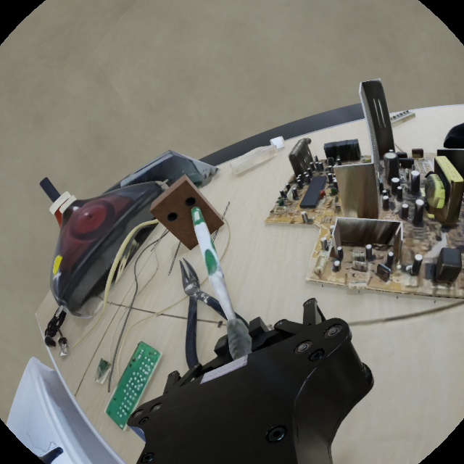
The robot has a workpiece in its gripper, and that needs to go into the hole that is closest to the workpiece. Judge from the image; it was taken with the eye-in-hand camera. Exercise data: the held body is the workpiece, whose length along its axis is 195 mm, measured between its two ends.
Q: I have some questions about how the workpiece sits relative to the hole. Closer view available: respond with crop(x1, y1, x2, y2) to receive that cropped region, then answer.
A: crop(140, 170, 240, 270)
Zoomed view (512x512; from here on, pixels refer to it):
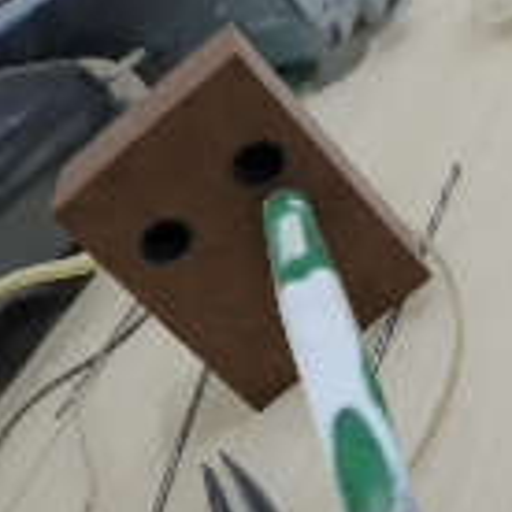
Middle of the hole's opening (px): (258, 164)
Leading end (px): (284, 206)
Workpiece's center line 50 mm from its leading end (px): (318, 319)
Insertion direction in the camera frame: [-0.26, -0.47, 0.85]
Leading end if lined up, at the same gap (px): (261, 180)
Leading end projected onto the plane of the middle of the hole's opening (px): (279, 189)
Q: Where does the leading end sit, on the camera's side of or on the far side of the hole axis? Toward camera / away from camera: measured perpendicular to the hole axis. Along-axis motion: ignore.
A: Far side
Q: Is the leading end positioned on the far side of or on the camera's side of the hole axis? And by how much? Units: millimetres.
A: Far side, 8 mm
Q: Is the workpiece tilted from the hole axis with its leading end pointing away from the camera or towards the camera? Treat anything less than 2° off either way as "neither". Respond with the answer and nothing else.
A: Towards
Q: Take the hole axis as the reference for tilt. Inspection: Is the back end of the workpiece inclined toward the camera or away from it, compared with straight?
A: The back end is inclined 5° away from the camera.
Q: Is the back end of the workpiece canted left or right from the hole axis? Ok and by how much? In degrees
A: Right, 1°
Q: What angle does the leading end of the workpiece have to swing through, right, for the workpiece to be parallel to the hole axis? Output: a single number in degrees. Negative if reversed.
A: 1
